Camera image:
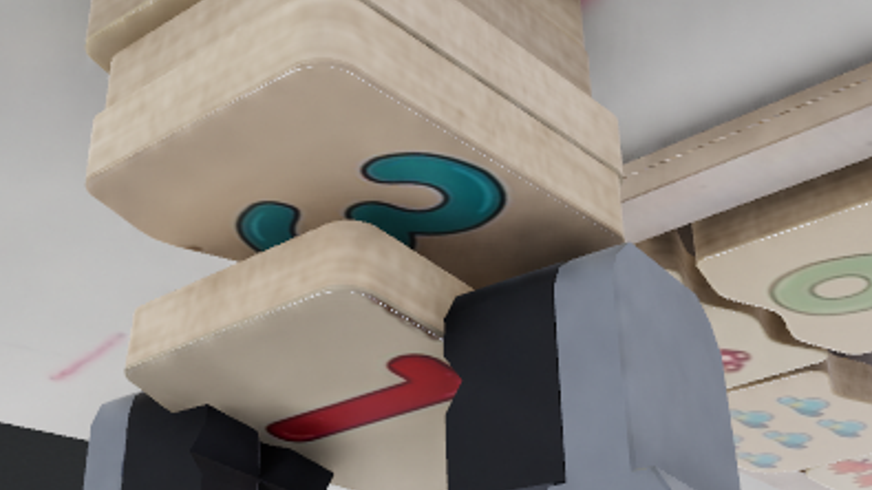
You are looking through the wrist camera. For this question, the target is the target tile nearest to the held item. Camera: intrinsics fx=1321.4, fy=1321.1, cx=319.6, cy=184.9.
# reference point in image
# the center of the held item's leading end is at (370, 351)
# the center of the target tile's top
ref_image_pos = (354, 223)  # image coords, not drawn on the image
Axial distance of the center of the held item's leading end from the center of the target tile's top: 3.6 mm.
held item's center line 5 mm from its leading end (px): (367, 404)
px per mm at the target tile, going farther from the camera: 6.1
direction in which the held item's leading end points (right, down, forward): [0.07, -0.83, 0.55]
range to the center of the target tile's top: 10.2 cm
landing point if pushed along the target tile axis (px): (370, 313)
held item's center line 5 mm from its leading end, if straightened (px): (369, 406)
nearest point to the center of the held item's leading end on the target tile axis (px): (353, 264)
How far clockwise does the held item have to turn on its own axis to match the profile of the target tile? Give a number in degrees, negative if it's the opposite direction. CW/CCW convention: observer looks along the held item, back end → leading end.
-1
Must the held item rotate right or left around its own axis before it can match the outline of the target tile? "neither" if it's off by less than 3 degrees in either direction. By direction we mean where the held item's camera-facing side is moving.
neither
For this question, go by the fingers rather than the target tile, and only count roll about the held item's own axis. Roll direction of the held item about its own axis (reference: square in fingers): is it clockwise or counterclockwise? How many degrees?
5 degrees counterclockwise
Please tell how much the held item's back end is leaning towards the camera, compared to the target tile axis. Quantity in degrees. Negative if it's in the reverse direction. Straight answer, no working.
4
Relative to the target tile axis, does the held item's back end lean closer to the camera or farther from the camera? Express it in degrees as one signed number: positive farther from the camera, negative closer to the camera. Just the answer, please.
-4
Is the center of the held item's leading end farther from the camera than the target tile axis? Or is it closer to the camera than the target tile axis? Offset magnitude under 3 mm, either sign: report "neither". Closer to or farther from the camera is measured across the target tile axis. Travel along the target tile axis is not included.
farther
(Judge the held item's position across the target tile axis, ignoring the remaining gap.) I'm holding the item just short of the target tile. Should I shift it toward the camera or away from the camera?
I should shift it toward the camera.
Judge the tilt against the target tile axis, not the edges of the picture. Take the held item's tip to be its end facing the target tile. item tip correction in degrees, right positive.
-2
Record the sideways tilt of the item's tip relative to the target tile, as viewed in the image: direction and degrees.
Right, 2°
